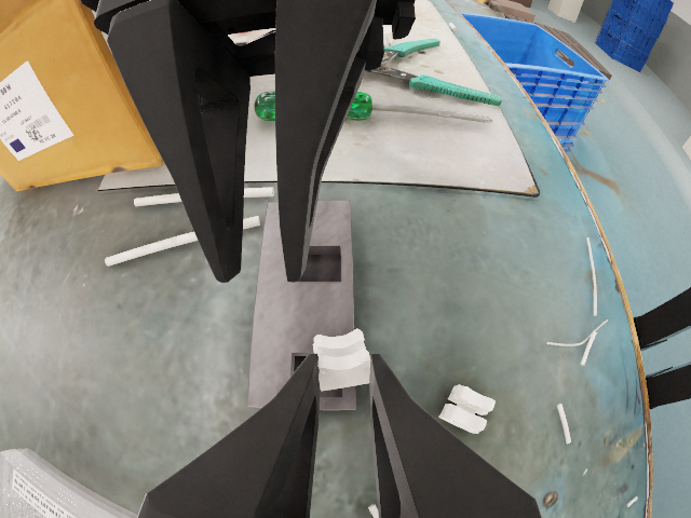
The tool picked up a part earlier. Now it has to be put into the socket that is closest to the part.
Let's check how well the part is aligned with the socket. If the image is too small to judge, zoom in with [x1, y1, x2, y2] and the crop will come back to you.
[250, 300, 410, 460]
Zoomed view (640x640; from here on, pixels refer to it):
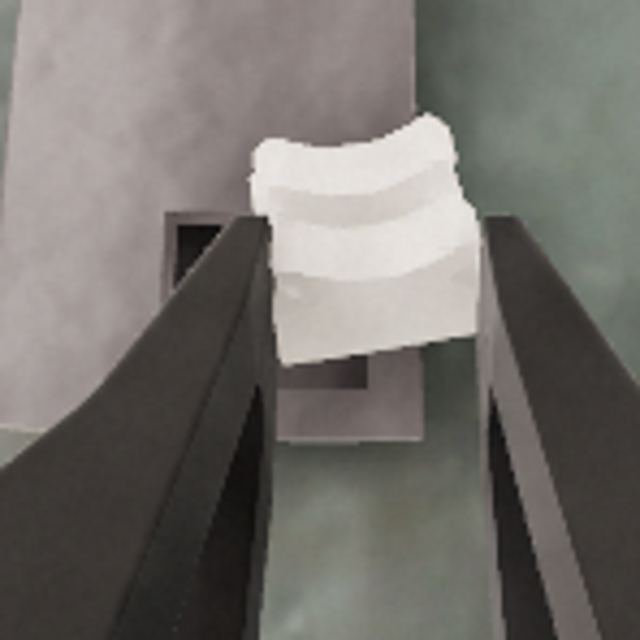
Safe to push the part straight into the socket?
No. Tilt the part's rear end 27° toward the bottom of the picture, pivoting on its bottom. Turn it 10° clockwise, as seen from its rear end. Move the part 10.7 mm left and 1.2 mm toward the bottom of the picture. Then slide it straight in.
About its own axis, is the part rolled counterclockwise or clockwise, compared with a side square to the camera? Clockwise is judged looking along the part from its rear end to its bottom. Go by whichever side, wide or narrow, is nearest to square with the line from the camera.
counterclockwise
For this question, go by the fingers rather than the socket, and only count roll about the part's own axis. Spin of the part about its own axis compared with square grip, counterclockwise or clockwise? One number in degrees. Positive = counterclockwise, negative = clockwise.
11
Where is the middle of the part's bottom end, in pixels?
(367, 279)
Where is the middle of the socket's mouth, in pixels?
(262, 298)
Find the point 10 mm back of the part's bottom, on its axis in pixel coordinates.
(364, 216)
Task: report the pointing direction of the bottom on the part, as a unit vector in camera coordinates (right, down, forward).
[0.02, 0.82, 0.57]
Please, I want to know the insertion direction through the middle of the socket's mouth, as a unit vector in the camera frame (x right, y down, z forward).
[0.00, 0.47, 0.88]
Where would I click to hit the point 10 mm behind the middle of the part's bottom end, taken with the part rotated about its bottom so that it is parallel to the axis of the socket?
(366, 264)
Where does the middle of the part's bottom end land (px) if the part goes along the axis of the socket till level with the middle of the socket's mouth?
(368, 289)
